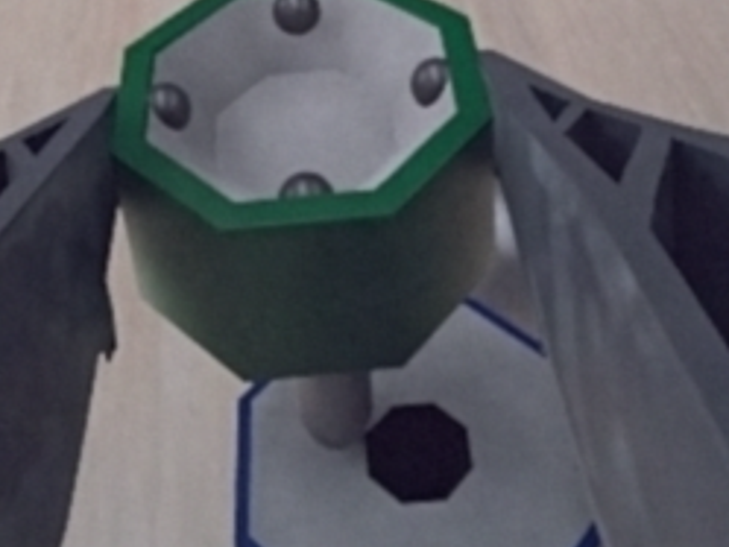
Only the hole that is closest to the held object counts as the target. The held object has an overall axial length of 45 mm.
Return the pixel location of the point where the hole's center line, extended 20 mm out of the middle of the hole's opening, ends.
(410, 311)

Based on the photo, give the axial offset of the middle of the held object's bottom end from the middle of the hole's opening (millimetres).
1.3 mm

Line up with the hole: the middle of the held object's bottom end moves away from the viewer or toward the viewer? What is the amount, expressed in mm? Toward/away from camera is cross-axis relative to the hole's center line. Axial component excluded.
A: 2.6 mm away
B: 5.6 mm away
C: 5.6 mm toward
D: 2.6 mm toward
D

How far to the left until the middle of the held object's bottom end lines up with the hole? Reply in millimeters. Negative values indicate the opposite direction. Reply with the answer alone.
-7.8

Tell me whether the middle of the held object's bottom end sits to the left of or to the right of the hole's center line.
Left

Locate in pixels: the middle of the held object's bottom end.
(337, 424)

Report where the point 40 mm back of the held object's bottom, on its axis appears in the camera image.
(304, 123)

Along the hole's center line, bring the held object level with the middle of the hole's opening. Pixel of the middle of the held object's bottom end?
(338, 433)

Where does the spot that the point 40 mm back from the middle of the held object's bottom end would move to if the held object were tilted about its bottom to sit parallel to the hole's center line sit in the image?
(305, 119)

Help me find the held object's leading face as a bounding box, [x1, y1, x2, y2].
[305, 394, 370, 455]

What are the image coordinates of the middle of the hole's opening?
(418, 451)

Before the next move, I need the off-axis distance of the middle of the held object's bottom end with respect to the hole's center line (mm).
8.2 mm
